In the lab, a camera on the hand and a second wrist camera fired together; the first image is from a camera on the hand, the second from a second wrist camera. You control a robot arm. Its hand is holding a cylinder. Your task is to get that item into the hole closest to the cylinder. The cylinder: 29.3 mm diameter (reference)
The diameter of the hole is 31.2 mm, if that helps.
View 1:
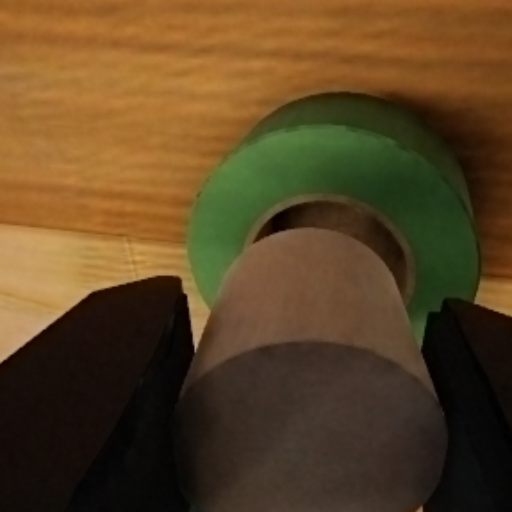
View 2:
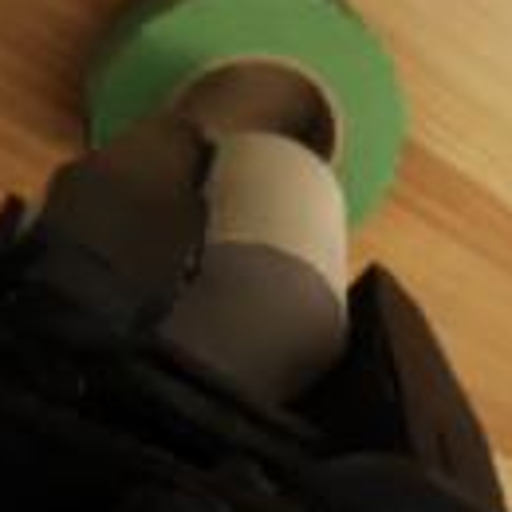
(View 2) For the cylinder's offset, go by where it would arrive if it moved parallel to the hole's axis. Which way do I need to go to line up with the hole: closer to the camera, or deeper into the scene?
Closer to the camera.
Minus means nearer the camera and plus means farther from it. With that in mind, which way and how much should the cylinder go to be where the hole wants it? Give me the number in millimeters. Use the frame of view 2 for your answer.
-2.7 mm
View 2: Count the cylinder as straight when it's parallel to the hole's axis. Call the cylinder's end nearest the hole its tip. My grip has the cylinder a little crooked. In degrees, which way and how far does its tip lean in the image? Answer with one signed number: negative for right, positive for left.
-13°
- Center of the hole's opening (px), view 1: [326, 274]
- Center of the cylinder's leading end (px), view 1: [308, 314]
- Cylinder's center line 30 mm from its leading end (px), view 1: [308, 457]
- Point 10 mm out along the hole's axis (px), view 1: [318, 305]
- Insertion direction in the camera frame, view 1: [0.17, -0.55, 0.81]
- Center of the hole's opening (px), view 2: [249, 142]
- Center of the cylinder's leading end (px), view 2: [253, 212]
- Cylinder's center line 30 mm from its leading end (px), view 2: [237, 328]
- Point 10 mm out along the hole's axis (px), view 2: [258, 169]
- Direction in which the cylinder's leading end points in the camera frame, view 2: [0.08, -0.44, 0.90]
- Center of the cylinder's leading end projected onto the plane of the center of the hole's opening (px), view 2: [237, 160]
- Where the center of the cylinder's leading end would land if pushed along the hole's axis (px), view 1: [325, 256]
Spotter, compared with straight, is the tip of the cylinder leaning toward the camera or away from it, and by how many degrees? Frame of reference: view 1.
Away from the camera, 10°
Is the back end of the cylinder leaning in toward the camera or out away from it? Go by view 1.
toward
